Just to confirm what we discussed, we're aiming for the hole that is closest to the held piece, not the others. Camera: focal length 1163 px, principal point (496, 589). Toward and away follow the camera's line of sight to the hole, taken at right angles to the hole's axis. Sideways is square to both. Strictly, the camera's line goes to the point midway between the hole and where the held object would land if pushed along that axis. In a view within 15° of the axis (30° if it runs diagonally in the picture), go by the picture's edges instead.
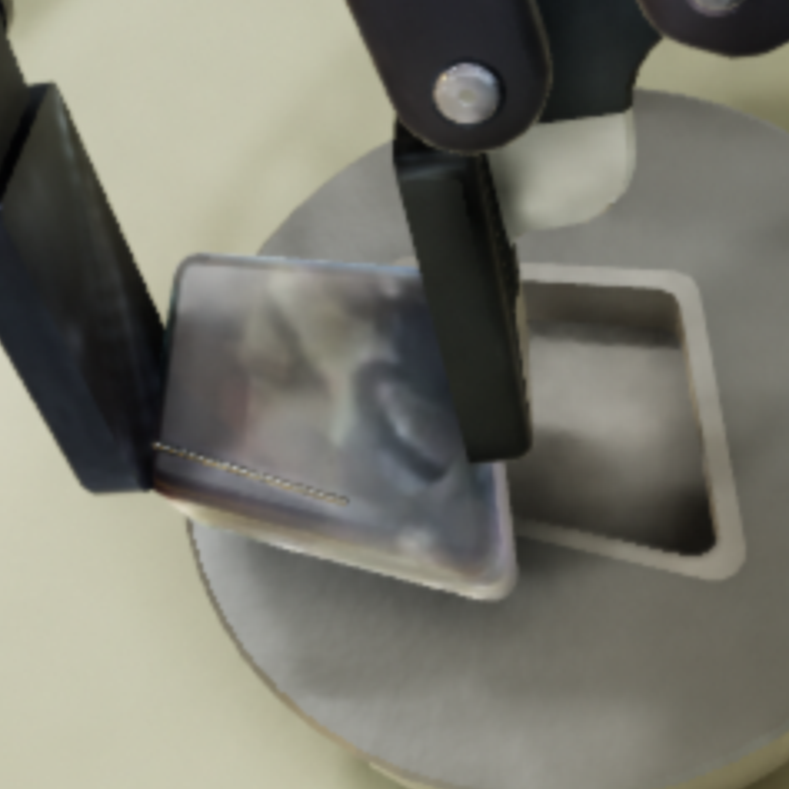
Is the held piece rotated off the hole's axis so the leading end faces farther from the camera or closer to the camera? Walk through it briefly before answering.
If it were straight, the held piece would be seen about 30° from end-on
It's seen about 26° from end-on
Its top leans 30 - 26 = 4° closer to the camera, so its leading end points farther from the camera
Answer: farther
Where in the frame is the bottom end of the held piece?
(362, 449)
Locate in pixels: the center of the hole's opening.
(550, 406)
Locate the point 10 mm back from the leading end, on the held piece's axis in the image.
(338, 418)
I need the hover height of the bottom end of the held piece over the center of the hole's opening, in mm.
4.9
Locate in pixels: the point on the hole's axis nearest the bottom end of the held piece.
(545, 388)
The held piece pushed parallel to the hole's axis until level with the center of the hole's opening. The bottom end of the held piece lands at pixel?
(373, 466)
